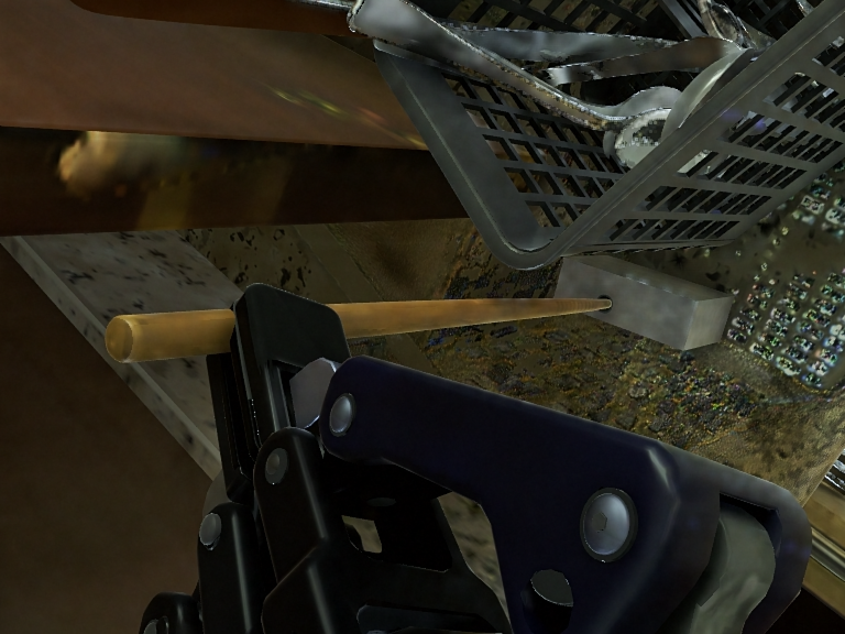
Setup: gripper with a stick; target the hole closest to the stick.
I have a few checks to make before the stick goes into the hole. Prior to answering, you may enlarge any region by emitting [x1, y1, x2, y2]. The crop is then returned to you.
[520, 240, 640, 360]
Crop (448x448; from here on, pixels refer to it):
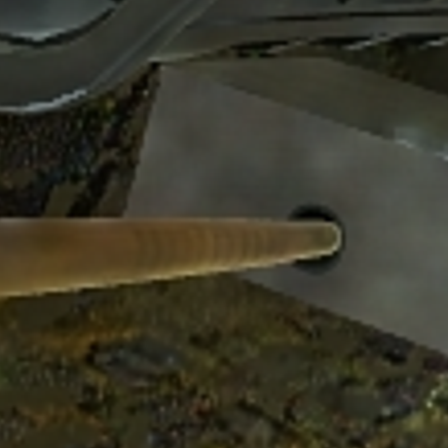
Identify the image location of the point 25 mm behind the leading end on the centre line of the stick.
(234, 244)
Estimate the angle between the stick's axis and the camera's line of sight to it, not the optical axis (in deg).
20 deg
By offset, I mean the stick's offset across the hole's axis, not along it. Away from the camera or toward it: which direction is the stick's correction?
Away from the camera.
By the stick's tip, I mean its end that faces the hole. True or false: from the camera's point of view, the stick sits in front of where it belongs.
True
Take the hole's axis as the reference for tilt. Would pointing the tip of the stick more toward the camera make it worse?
No
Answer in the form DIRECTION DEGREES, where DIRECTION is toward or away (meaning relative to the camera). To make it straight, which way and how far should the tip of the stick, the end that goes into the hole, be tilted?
toward 6
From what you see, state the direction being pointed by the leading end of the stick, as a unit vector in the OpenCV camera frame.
[0.53, -0.04, 0.84]
